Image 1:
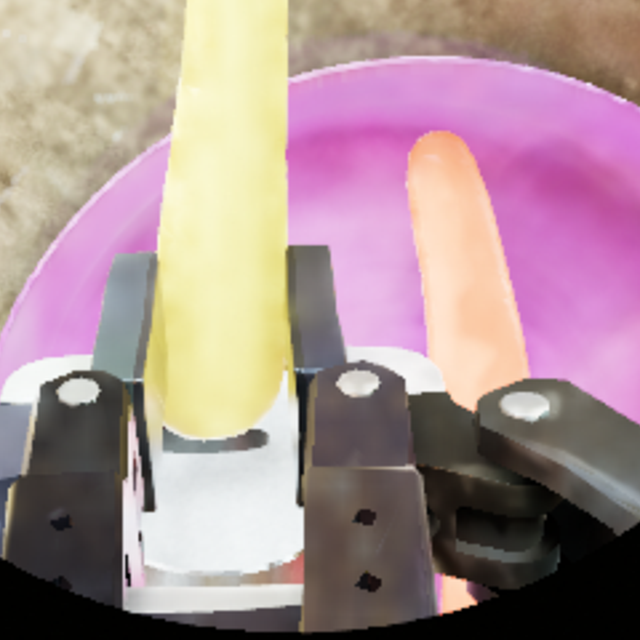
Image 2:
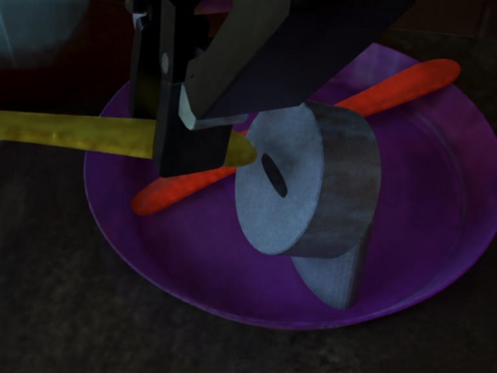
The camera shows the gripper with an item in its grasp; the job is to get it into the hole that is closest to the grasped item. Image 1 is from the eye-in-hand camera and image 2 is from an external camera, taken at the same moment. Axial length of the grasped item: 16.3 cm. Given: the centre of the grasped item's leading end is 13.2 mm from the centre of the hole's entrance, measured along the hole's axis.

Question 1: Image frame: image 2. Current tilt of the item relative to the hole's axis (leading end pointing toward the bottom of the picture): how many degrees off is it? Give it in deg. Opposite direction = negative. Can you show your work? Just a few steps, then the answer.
Leading end at (254, 148)
50 mm back along its center line: (115, 138)
If it were straight, that would be at (115, 125)
The difference has a component of 13.0 px toward the bottom of the picture
At about 3.28 px/mm, that's 13.0 / 3.28 = 4.0 mm
Its back end leans asin(4.0 / 50) = 5° that way, so its leading end points toward the top of the picture
Final answer: -5
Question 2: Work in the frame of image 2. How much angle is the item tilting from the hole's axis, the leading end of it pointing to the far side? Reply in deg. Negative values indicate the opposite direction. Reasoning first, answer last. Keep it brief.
If it were straight, the item would be seen about 60° from end-on
It's seen about 58° from end-on
Its back end leans 60 - 58 = 2° to the near side, so its leading end points to the far side
Final answer: +2
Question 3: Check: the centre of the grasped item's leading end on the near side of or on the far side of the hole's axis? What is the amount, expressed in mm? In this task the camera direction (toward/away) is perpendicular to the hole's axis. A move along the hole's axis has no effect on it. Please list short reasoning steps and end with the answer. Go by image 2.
Image 2: leading end at (254, 148), hole at (273, 174)
Image 1: leading end at (213, 436), hole at (205, 439)
Let g be the gap along the axis, d the offset away from image 2's camera, and s the offset downward in image 2
s ≈ -8.2 mm
In image 2 it looks 8.0 mm out along the axis: 0.85 g + 0.53 d + 0.01 s = 8.0
In image 1 it looks 1.3 mm across the axis (right is positive): 0.73 d - 0.68 s = 1.3
Solving: g = 13.2 mm, d = -5.9 mm
Final answer: near side, 5.9 mm
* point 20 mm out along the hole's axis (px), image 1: (214, 365)
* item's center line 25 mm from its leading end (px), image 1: (214, 328)
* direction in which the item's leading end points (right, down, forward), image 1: [0.02, 0.74, 0.67]
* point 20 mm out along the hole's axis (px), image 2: (225, 167)
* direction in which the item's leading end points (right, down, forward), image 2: [0.85, 0.03, 0.52]
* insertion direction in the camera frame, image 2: [0.86, 0.11, 0.50]
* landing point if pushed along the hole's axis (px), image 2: (286, 153)
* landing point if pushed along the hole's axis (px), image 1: (207, 483)
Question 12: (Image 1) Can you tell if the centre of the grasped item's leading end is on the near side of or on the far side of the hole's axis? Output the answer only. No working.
near side
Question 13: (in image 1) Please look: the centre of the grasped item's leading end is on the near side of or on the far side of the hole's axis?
near side
